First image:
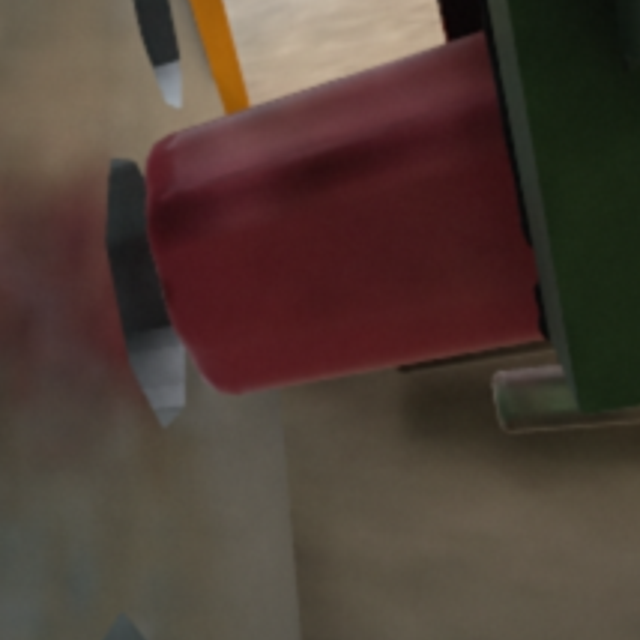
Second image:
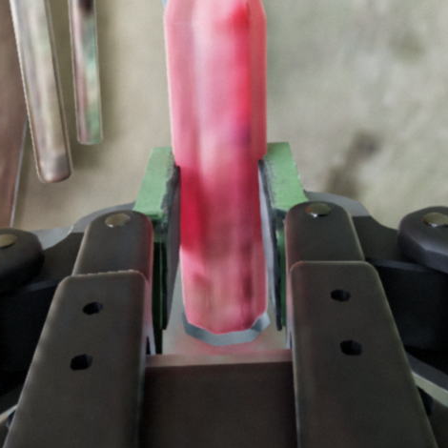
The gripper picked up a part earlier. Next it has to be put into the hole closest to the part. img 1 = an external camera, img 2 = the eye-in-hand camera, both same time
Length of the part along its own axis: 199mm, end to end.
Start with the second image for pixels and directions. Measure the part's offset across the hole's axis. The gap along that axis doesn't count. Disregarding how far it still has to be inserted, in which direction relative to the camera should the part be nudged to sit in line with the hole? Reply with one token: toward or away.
away

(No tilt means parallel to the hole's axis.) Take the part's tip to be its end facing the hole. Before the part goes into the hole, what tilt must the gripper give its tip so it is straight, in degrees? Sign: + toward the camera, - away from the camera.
+4.0°

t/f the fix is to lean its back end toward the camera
false

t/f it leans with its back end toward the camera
true
